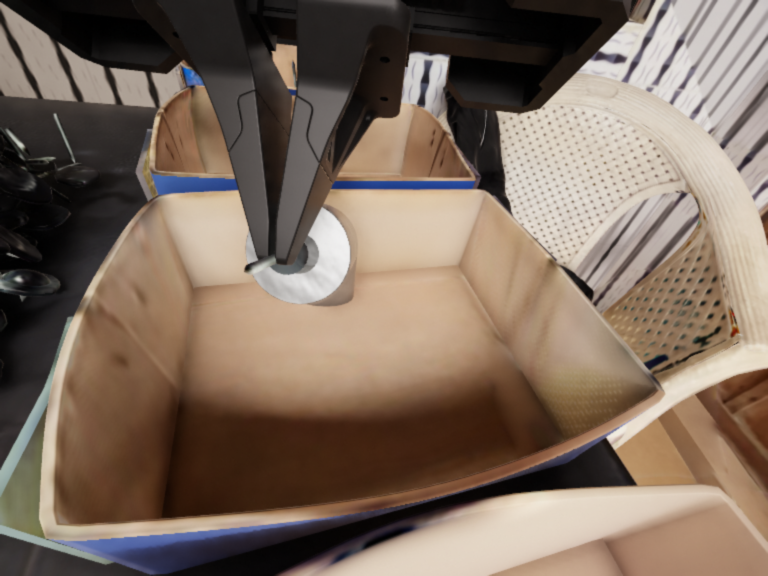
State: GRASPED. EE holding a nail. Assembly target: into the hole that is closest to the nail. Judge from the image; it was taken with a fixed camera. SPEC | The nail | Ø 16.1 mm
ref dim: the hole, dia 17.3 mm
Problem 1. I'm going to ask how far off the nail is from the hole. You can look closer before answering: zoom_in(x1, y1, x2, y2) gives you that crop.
zoom_in(220, 170, 350, 300)
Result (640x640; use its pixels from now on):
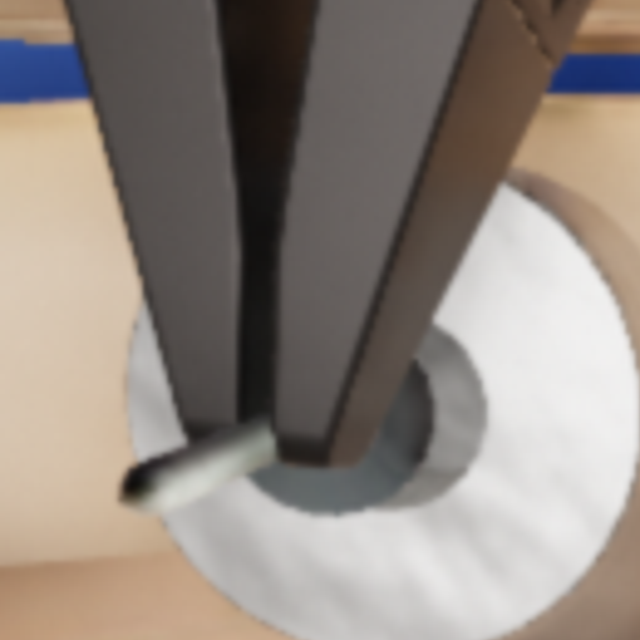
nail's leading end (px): (333, 410)
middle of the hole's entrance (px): (384, 410)
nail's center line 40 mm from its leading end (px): (136, 497)
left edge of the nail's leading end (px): (228, 411)
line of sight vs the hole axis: 15°
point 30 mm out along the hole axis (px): (277, 458)
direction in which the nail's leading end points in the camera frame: [-0.01, -0.22, 0.98]
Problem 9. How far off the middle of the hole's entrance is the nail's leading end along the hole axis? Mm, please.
Unclear when looking along the axis: about 0 to 15 mm. A side view would settle it.
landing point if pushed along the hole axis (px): (368, 396)
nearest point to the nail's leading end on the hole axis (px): (350, 425)
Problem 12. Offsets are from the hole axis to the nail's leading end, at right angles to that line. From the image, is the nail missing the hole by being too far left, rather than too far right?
Yes
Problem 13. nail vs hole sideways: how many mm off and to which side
1.3 mm, left
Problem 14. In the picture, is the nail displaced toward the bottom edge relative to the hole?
No
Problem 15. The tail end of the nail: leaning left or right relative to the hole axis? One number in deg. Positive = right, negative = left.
0
